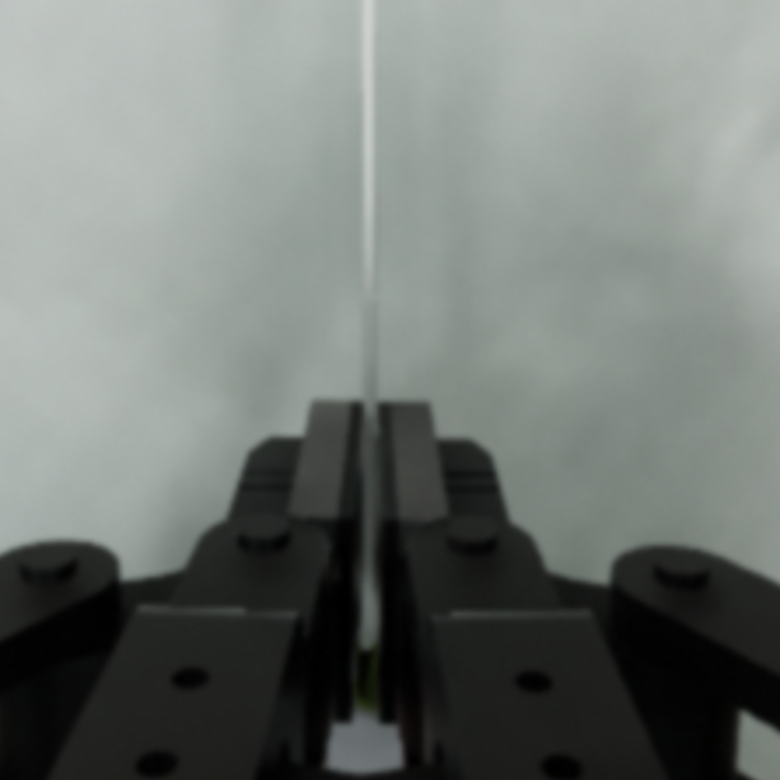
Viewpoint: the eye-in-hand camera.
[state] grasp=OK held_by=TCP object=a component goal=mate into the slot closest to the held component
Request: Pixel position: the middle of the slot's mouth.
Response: (365, 672)
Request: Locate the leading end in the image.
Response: (367, 645)
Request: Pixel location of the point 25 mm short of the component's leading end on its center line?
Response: (367, 463)
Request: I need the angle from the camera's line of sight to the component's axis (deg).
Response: 61 degrees
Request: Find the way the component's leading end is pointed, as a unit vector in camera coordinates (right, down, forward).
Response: [0.00, 0.99, 0.16]
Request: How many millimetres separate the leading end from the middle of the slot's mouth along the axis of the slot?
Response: 2.4 mm
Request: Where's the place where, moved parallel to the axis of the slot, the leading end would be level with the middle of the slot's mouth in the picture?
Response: (362, 661)
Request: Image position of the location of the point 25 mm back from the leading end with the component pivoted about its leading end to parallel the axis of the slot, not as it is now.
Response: (417, 467)
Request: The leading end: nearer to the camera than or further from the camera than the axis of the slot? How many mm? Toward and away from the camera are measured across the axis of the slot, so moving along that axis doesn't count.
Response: further, 2.4 mm
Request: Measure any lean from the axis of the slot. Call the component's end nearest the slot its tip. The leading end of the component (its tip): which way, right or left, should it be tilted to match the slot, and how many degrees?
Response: Left, 14°
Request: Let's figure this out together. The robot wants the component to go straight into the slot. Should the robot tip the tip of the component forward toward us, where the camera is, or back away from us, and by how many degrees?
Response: Forward toward us, 4 degrees.
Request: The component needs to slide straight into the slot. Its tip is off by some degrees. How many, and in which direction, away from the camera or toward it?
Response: 4 degrees, away from the camera.
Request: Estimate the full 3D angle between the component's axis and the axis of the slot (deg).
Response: 15 degrees
